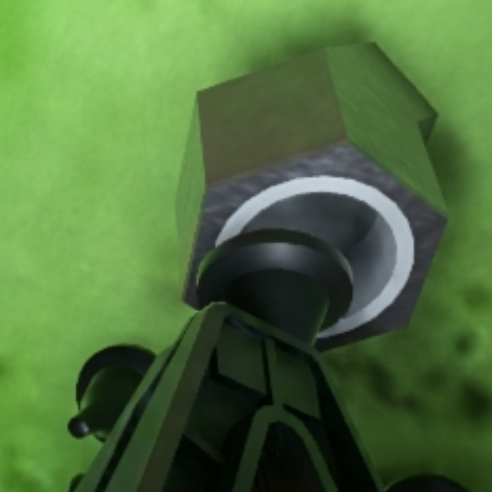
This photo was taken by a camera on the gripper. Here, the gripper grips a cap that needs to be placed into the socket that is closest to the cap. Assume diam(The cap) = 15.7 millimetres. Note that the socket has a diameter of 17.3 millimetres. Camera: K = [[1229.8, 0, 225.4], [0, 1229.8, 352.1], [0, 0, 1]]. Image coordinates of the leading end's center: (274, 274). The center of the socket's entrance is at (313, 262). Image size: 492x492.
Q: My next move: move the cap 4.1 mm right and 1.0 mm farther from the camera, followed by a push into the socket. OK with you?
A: No. Tilt the cap's tail end 7° right and 11° closer to the camera, pivoting on its leading end. Then make that move, and push it straight in.
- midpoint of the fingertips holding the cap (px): (255, 366)
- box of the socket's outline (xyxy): [229, 191, 396, 326]
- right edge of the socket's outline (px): (397, 246)
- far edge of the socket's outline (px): (323, 325)
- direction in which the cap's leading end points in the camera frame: [0.03, -0.81, 0.59]
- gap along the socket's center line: 2.0 mm
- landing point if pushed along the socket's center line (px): (272, 261)
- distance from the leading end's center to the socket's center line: 4.2 mm
